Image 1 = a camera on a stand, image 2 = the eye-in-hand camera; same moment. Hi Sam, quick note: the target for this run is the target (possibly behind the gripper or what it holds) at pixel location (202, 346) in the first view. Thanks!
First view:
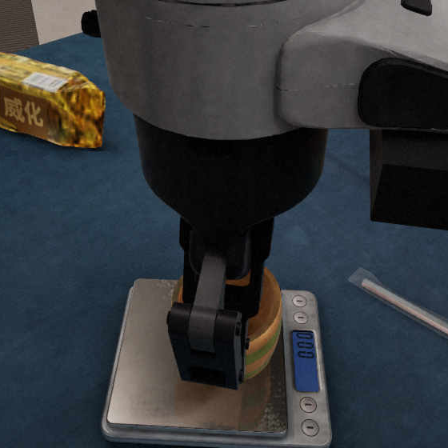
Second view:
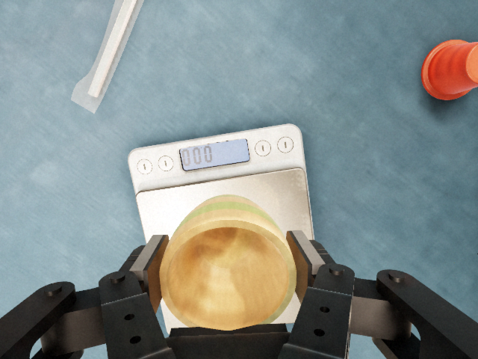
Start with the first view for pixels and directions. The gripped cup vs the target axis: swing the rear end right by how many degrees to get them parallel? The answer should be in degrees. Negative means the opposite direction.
6
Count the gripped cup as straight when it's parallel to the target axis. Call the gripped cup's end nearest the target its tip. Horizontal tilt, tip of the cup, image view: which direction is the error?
Right
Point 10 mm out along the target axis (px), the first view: [202, 335]
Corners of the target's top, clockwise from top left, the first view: [134, 277], [281, 283], [289, 434], [103, 424]
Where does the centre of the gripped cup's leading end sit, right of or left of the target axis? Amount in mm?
18.2 mm right
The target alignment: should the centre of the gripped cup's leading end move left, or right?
Left
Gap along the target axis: 6.2 mm
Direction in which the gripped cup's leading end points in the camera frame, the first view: [0.12, 0.76, 0.64]
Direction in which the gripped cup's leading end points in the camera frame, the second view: [-0.04, -0.30, 0.95]
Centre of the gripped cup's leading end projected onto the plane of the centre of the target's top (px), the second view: [229, 229]
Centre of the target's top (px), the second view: [231, 258]
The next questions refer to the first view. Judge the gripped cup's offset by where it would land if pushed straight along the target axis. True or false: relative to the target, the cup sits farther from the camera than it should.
False
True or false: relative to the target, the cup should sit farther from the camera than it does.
True
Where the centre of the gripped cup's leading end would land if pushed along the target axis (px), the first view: [233, 350]
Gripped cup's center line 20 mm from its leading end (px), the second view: [228, 251]
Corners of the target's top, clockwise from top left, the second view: [133, 191], [305, 166], [324, 320], [167, 337]
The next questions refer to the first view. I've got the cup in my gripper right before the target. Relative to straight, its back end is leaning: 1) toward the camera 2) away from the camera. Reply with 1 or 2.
1
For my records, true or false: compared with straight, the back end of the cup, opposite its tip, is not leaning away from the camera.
True
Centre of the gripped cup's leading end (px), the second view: [228, 233]
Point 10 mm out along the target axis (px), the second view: [229, 266]
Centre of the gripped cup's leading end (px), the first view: [233, 343]
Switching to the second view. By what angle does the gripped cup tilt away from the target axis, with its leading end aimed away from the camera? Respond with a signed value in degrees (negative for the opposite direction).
-4
